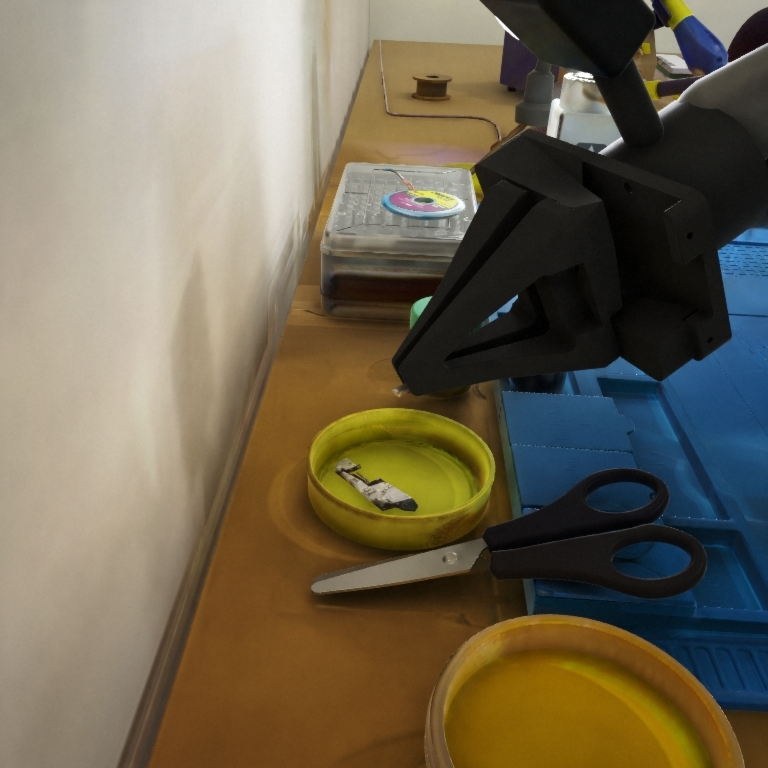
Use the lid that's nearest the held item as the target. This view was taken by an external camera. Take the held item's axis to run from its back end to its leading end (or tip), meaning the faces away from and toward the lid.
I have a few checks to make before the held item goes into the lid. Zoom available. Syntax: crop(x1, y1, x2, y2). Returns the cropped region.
crop(250, 280, 560, 590)
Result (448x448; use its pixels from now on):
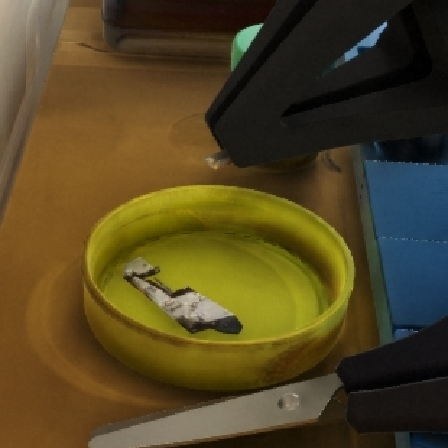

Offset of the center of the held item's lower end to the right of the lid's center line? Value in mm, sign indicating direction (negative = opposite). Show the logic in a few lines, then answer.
Leading end at [221, 163], lid at [217, 256]
Gap along the axis ≈ 30.1 mm
Pushed straight in, it lands at [215, 259]
Its miss has a component of 2.0 px left
Scale that way ≈ 3.72 px/mm
Offset = 2.0 / 3.72 = 0.5 mm
=> -0.5

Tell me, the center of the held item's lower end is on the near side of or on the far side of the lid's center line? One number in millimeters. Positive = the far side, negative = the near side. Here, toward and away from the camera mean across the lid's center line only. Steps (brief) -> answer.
Leading end at [221, 163], lid at [217, 256]
Gap along the axis ≈ 30.1 mm
Pushed straight in, it lands at [215, 259]
Its miss has a component of 2.9 px to the near side
Scale that way ≈ 2.17 px/mm
Offset = 2.9 / 2.17 = 1.3 mm
=> -1.3
